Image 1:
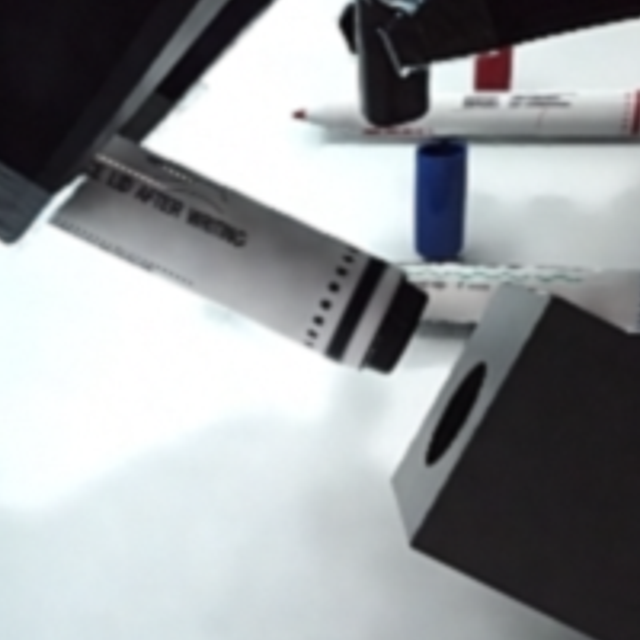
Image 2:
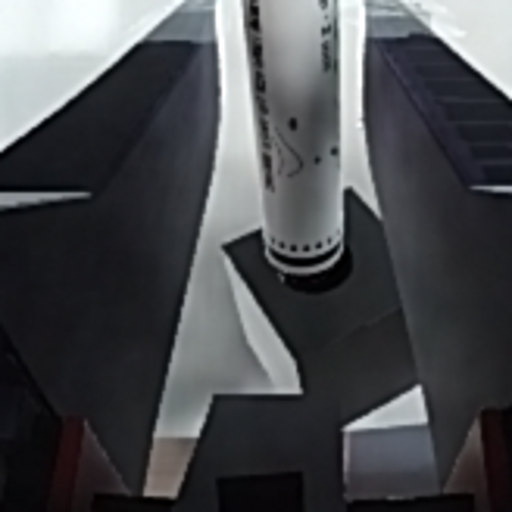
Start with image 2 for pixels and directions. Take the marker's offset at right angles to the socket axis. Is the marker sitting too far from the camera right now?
No
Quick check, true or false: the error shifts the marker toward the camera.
True
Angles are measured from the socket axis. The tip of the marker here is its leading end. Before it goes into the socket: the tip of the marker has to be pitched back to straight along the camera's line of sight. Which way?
Away from the lens
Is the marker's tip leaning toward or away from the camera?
It's leaning toward the camera.
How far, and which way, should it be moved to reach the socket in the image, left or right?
2.2 mm right
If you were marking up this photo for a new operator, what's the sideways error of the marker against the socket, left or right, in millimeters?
Left, 2.2 mm
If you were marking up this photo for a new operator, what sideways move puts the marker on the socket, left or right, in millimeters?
Right, 2.2 mm
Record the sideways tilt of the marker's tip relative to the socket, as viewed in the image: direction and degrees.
Left, 4°
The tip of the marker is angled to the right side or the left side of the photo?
It is angled to the left side.
